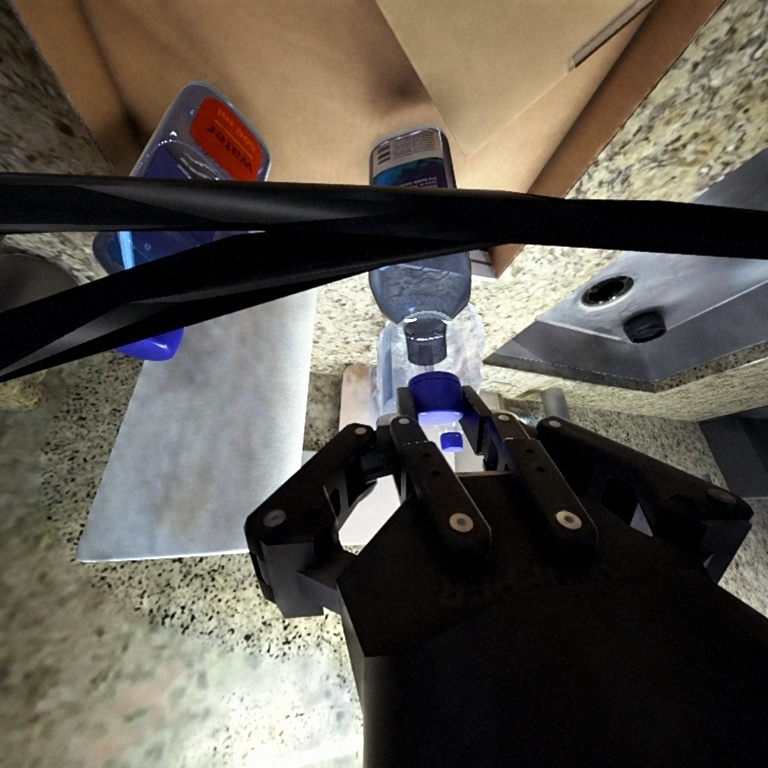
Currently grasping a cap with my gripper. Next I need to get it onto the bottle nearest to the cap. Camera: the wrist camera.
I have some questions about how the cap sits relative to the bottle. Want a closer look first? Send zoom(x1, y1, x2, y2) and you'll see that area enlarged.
zoom(360, 320, 480, 440)
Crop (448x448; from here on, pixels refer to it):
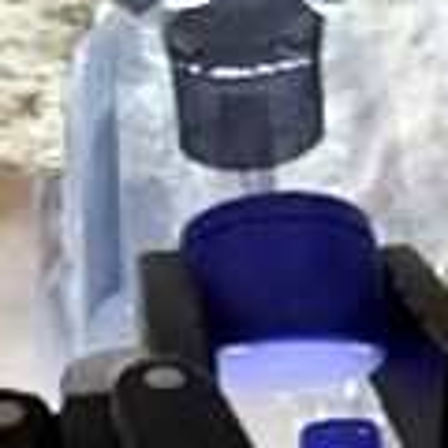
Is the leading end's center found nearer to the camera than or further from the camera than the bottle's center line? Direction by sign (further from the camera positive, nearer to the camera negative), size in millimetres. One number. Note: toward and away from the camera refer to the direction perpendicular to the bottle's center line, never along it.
5
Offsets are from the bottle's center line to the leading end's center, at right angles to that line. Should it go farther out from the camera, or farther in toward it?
Farther in toward the camera, 5 mm.
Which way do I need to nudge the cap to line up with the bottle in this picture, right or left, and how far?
Left, 2 mm
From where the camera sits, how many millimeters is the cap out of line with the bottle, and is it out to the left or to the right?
2 mm, to the right
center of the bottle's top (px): (251,137)
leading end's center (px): (273,230)
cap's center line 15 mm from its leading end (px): (281,324)
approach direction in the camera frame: [-0.02, -0.91, 0.41]
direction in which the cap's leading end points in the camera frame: [-0.02, -0.92, 0.40]
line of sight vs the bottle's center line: 61 degrees
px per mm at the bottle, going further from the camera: 3.2
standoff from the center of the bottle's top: 14 mm
